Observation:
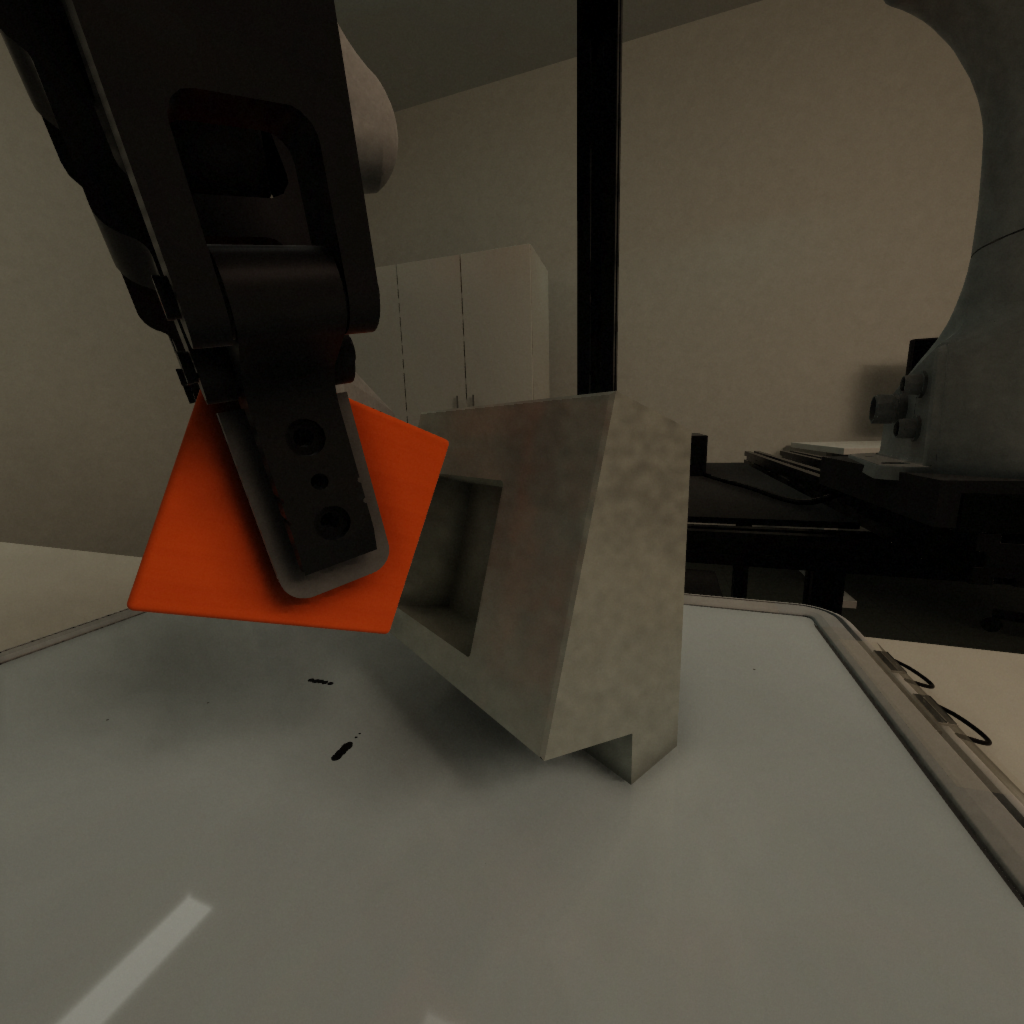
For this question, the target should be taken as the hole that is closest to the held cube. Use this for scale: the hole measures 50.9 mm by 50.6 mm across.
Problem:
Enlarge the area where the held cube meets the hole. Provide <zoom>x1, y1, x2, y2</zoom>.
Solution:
<zoom>70, 300, 650, 880</zoom>
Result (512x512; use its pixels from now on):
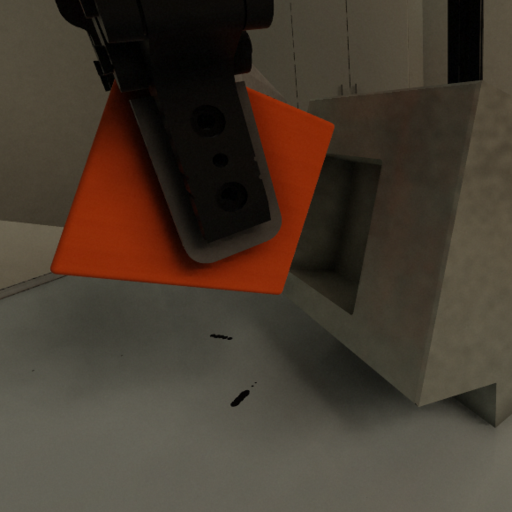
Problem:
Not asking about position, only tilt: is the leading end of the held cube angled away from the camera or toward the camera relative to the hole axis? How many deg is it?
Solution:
toward, 1°
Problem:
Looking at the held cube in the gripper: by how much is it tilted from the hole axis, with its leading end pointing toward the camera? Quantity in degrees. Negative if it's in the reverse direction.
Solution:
1
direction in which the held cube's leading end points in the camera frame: [0.75, 0.26, 0.61]
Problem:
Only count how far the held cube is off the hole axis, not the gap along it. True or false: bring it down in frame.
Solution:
True
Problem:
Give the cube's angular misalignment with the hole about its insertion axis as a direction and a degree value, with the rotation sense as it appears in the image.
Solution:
clockwise 2 deg
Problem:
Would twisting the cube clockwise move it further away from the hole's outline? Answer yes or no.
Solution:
Yes
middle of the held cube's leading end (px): [278, 194]
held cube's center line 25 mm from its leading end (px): [198, 173]
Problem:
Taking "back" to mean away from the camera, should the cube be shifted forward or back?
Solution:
back
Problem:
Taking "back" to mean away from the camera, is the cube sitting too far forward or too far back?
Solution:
too far forward
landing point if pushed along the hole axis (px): [334, 202]
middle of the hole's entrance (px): [328, 222]
